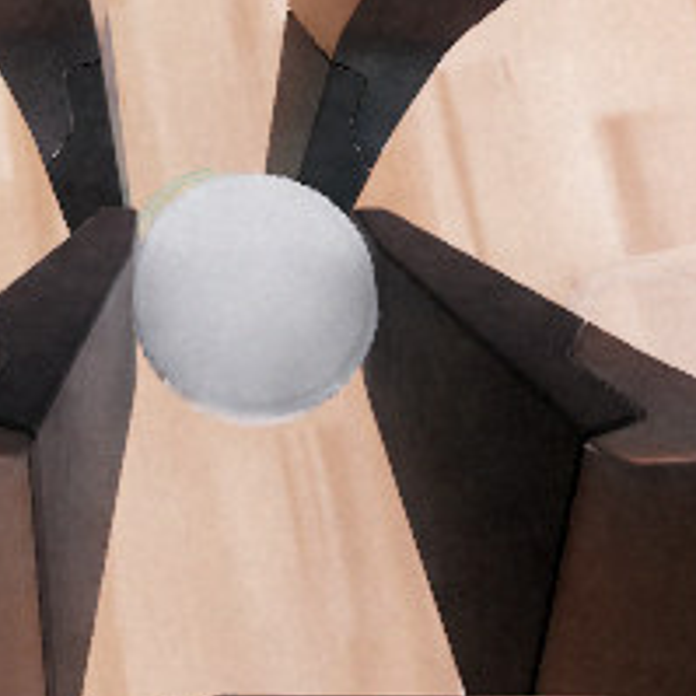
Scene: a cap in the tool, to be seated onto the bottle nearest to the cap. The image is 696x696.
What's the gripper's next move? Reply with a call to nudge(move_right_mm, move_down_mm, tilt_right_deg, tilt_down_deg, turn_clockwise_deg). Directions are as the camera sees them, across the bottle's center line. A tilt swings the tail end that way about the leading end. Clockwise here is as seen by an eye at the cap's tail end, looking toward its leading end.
nudge(-1.2, -4.0, 4, 16, 0)
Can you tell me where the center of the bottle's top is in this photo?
(228, 264)
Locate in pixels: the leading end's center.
(249, 302)
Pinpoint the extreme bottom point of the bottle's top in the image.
(230, 362)
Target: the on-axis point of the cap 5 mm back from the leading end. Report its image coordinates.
(253, 291)
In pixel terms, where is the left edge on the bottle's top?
(134, 264)
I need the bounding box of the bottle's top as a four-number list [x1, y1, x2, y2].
[136, 171, 321, 360]
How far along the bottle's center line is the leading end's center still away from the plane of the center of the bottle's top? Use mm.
Unclear when looking along the axis: about 5 to 17 mm. A look from the side would settle it.
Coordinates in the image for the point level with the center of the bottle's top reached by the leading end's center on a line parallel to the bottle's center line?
(238, 298)
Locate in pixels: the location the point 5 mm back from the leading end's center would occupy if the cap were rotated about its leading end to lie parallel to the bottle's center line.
(257, 304)
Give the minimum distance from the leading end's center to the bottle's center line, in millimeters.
4 mm
